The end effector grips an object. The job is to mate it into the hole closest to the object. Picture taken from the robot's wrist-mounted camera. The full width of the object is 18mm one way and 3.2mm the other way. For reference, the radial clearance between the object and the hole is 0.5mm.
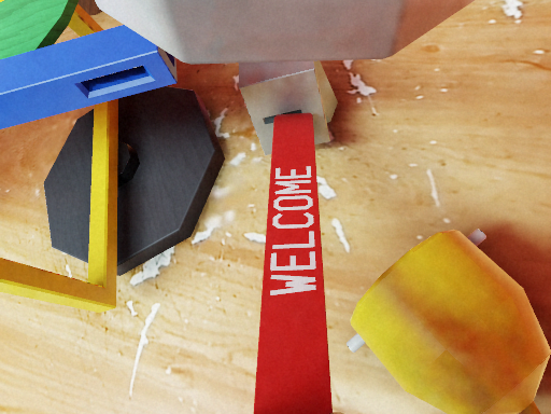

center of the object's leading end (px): [293, 114]
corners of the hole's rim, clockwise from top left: [262, 118], [301, 109], [303, 115], [264, 124]
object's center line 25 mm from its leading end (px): [293, 142]
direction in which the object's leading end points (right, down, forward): [0.03, -0.64, 0.77]
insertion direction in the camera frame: [-0.05, -0.78, 0.62]
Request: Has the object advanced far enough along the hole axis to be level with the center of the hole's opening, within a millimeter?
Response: yes
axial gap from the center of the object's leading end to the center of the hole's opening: 0.6 mm
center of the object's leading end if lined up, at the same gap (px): [282, 117]
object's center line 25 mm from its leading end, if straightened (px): [298, 152]
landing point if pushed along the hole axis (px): [293, 114]
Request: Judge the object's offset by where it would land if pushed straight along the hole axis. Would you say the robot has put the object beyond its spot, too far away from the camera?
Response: No
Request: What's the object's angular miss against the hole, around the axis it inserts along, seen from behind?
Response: 9 degrees clockwise
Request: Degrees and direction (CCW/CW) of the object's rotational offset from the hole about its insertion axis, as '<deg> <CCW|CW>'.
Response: 9 CW
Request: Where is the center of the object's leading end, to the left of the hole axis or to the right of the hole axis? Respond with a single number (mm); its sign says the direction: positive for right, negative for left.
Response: 5.2
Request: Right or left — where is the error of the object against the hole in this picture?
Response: Right
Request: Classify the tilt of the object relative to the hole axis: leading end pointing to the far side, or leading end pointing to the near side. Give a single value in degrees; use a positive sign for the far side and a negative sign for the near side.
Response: 12
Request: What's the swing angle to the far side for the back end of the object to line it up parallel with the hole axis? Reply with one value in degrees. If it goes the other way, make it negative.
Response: 12
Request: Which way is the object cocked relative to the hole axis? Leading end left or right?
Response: right
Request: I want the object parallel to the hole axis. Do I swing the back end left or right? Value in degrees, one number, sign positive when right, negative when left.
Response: 4
